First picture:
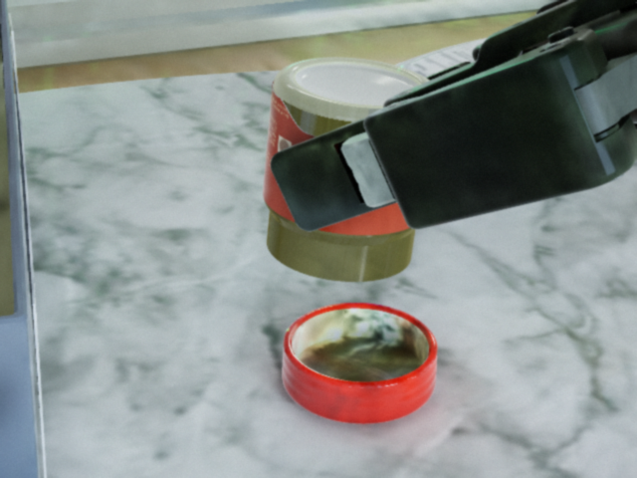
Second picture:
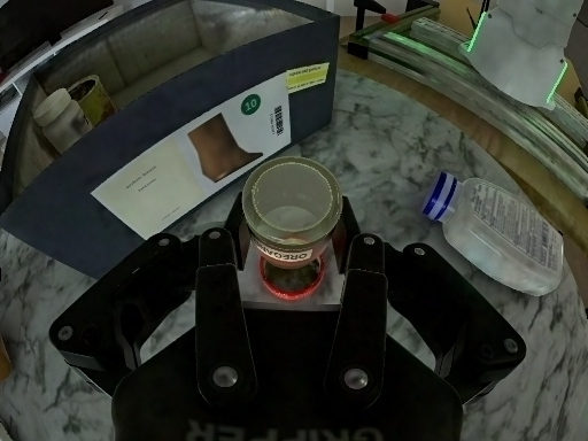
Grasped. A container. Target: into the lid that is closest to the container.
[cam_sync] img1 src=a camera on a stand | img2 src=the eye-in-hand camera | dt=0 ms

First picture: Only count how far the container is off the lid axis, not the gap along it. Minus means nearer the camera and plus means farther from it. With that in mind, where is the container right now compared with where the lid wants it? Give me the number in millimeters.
+3.3 mm

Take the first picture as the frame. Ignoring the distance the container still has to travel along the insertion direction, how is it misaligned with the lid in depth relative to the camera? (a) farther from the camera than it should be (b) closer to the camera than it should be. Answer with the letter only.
a

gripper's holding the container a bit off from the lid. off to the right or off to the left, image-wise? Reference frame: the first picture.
to the left

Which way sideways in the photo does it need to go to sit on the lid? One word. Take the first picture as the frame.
right

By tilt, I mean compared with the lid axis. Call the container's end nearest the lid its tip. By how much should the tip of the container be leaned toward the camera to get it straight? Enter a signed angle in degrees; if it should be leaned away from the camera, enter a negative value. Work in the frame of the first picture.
-2.7°

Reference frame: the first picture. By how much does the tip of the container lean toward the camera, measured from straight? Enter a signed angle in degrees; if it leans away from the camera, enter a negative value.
2.7°

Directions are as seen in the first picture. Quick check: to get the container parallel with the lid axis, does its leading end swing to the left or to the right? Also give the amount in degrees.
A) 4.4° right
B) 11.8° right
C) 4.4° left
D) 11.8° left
A

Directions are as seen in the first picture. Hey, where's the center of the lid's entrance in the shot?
[360, 341]

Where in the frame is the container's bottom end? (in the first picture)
[339, 248]

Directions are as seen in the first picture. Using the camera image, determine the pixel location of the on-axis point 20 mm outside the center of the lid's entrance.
[363, 280]

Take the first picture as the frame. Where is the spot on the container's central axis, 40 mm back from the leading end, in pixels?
[355, 112]

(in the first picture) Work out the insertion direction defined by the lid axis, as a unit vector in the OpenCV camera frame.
[-0.02, 0.88, 0.47]

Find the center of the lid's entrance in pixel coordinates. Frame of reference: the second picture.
[291, 263]

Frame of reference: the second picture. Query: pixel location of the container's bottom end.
[289, 236]

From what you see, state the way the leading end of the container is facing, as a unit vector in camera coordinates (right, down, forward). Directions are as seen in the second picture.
[-0.04, 0.42, 0.91]

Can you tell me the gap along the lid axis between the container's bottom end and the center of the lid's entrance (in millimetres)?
28.0 mm

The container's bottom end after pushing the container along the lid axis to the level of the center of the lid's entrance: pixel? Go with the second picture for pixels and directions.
[291, 253]

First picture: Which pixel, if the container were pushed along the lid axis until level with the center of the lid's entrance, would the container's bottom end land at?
[336, 333]

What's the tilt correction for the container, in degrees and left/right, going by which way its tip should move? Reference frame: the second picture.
3.9° right

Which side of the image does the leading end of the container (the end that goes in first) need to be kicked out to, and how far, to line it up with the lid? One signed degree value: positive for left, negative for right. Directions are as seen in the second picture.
-3.9°
